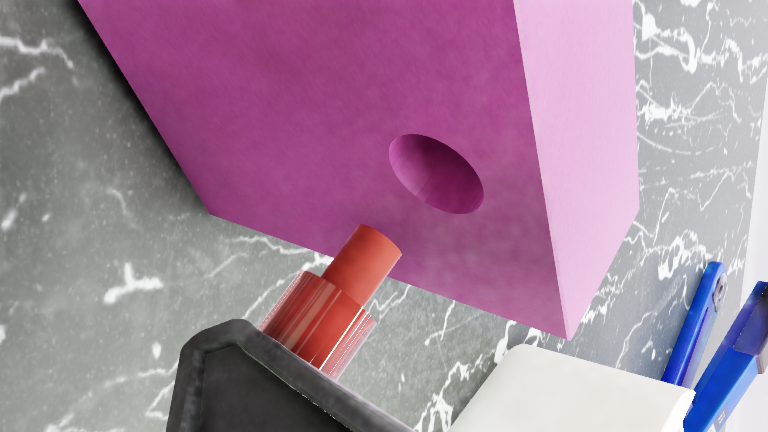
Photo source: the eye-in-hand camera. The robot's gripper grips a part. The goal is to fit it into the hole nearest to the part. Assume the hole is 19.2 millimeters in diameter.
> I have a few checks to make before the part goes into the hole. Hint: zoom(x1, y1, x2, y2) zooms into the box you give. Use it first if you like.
zoom(180, 72, 540, 432)
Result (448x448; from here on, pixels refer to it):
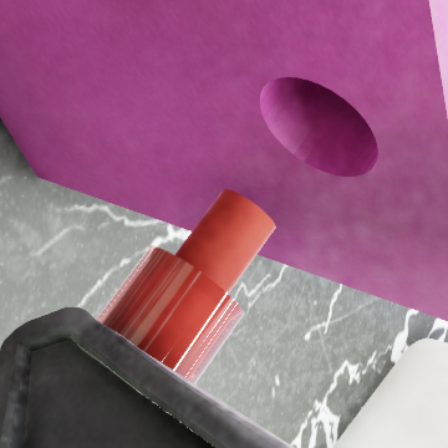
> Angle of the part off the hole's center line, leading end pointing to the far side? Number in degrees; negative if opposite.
-13
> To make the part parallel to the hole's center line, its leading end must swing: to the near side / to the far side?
Far side
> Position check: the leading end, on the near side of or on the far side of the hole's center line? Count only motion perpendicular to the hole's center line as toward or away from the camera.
Far side
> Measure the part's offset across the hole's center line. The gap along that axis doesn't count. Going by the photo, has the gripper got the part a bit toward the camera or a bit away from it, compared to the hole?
A bit away from the camera, 3.4 mm.
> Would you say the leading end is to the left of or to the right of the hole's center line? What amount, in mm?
Left, 1.1 mm
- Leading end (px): (248, 209)
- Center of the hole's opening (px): (317, 128)
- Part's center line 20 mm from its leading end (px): (162, 328)
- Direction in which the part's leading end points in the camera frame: [0.57, -0.78, 0.26]
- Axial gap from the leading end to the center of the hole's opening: 15.1 mm
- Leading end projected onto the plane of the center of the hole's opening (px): (303, 134)
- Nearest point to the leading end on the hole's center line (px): (262, 205)
